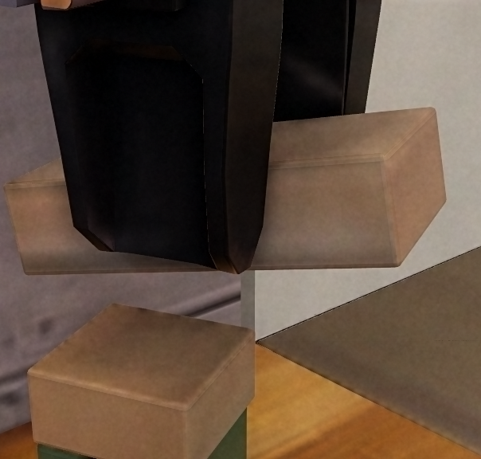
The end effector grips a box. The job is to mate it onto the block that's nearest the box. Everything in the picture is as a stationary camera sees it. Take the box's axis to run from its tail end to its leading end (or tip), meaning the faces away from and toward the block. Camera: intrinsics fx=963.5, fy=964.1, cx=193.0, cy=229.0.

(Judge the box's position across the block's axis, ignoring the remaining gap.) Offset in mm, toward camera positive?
11 mm

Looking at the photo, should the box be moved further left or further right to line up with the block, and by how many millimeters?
Further left, 15 mm

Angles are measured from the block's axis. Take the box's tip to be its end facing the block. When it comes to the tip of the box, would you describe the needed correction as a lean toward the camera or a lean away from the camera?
Away

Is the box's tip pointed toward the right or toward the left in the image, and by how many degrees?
Toward the right, 9°
